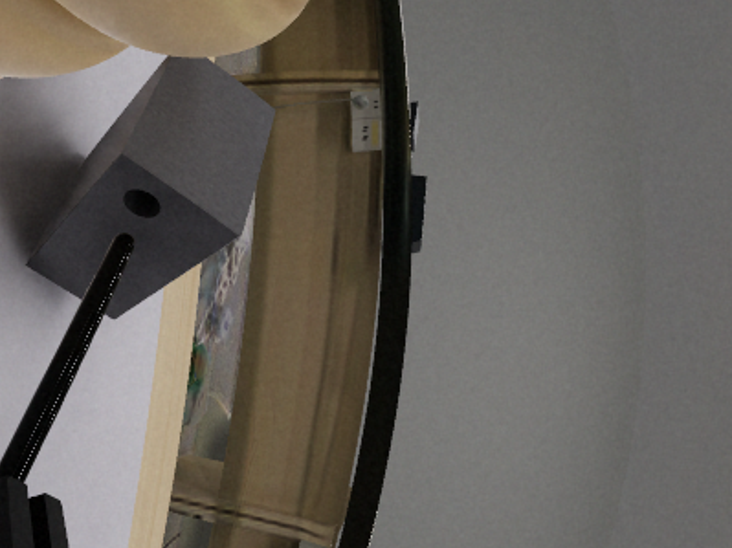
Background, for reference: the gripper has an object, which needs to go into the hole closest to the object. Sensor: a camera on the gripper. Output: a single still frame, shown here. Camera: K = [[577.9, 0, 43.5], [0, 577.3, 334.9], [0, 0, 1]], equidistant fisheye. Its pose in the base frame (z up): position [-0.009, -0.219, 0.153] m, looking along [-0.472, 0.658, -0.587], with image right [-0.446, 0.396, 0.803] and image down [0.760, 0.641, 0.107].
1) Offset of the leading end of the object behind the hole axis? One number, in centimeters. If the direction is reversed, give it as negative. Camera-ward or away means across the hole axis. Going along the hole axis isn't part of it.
0.63
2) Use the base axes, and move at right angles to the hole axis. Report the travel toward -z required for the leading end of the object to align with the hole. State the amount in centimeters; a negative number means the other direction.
-0.36
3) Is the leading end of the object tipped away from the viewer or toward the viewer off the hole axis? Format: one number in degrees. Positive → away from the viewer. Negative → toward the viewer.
-8
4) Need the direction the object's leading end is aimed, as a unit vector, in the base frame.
[-0.98, -0.20, 0.10]
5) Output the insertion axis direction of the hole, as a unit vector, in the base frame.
[-1.00, -0.10, 0.00]
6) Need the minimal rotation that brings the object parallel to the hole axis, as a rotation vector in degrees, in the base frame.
[1, -5, -6]
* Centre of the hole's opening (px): (141, 203)
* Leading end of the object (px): (128, 235)
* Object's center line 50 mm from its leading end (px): (40, 415)
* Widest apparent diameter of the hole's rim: 39 px
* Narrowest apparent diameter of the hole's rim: 25 px
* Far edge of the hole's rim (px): (136, 214)
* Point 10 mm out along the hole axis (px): (128, 233)
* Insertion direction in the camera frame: [0.41, -0.82, 0.41]
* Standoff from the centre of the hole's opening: 0.59 cm
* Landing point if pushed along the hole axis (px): (135, 218)
